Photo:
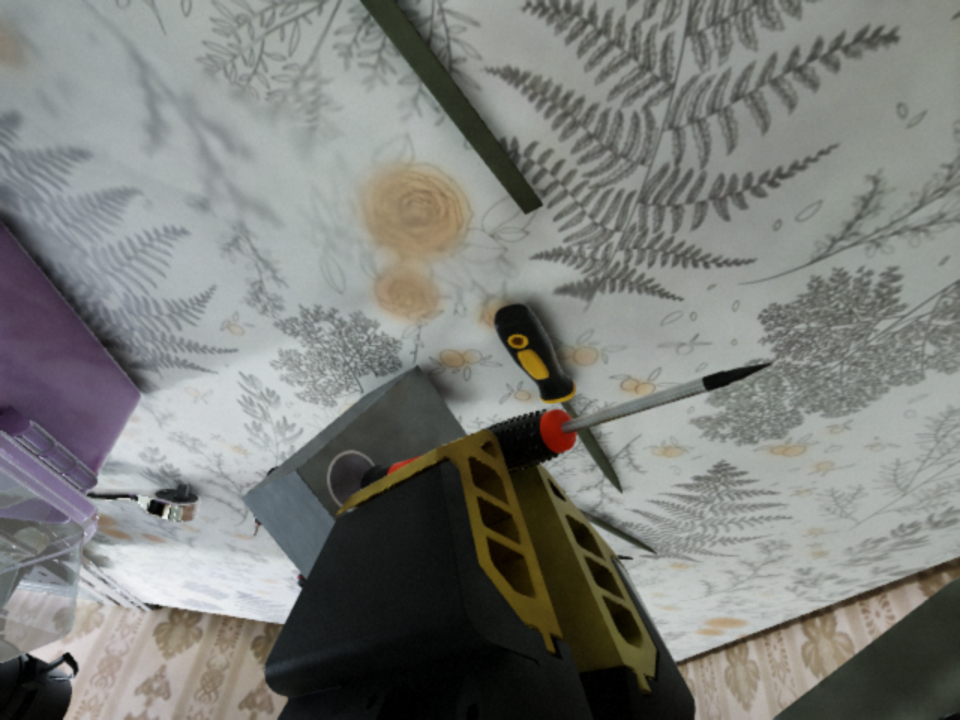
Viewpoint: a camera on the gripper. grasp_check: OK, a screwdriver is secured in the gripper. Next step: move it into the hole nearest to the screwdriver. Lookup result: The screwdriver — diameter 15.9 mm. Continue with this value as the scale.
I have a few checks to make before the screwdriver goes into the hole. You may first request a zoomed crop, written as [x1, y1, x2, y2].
[270, 390, 440, 560]
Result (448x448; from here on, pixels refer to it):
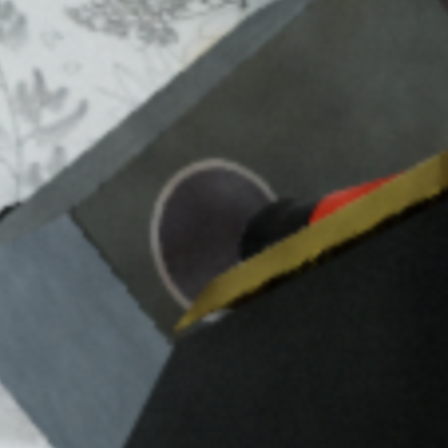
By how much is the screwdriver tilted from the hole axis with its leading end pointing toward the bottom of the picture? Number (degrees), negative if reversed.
-2
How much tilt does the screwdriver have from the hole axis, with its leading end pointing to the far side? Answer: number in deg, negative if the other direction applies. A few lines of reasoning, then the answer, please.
Leading end at [284, 257]
10 mm back along its center line: [320, 246]
If it were straight, that would be at [328, 240]
The difference has a component of 9.3 px to the near side
At about 5.74 px/mm, that's 9.3 / 5.74 = 1.6 mm
Its back end leans asin(1.6 / 10) = 9° that way, so its leading end points to the far side
Answer: 9
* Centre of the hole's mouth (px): [224, 240]
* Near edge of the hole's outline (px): [163, 264]
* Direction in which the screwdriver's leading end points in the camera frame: [-0.62, 0.32, 0.71]
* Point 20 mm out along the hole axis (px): [309, 204]
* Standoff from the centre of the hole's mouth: 9.7 mm
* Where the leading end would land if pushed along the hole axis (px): [244, 273]
